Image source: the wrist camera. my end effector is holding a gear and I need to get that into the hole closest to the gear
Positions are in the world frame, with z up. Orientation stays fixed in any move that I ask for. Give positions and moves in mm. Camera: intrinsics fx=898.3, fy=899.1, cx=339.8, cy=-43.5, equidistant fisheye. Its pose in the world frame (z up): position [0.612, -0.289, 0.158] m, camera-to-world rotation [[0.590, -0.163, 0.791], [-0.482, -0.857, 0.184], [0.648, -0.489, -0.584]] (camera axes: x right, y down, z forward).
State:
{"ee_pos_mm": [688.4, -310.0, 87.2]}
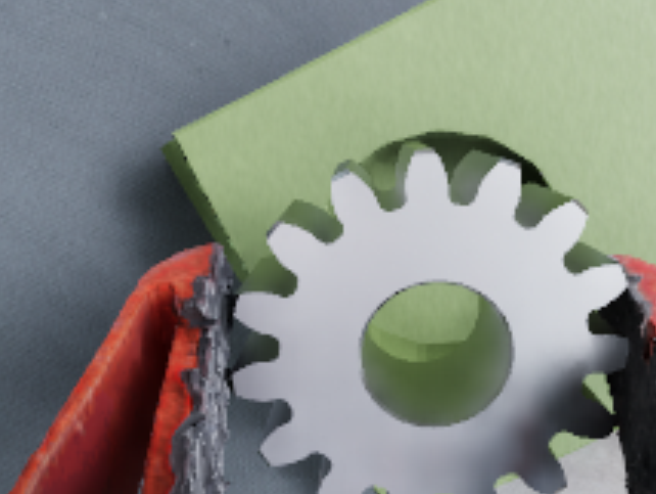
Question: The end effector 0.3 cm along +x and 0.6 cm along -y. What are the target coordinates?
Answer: [691.4, -316.0, 87.2]
